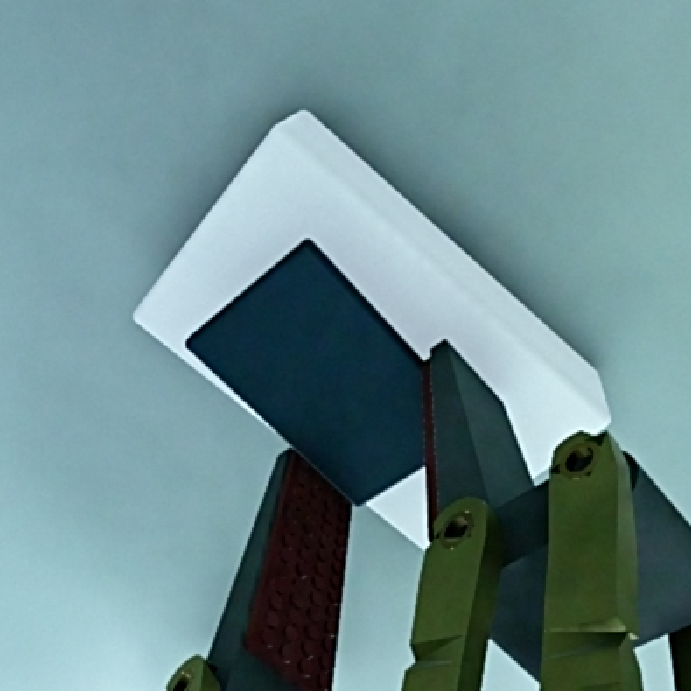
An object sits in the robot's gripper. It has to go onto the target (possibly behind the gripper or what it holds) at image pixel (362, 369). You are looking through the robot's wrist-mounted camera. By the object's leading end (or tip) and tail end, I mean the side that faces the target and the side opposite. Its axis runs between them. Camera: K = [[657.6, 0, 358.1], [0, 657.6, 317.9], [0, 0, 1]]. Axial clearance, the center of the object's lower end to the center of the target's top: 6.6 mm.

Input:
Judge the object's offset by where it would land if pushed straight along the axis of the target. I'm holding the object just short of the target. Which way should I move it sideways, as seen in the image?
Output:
Right.
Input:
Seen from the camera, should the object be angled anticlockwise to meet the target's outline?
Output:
Yes
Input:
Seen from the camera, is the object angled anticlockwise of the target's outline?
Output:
No
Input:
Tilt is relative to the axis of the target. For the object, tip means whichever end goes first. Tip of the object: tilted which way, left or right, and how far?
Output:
5.5° to the left
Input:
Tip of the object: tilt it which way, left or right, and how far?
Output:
5.5° to the right
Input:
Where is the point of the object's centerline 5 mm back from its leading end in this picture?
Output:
[334, 390]
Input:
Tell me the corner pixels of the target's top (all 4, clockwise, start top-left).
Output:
[276, 122], [614, 422], [427, 555], [128, 319]
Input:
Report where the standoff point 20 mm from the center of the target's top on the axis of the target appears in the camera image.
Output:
[346, 413]
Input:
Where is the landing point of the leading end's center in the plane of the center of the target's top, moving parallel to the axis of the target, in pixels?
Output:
[342, 365]
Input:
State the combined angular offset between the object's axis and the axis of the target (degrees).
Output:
5.6°
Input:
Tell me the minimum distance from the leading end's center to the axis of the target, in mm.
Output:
5 mm
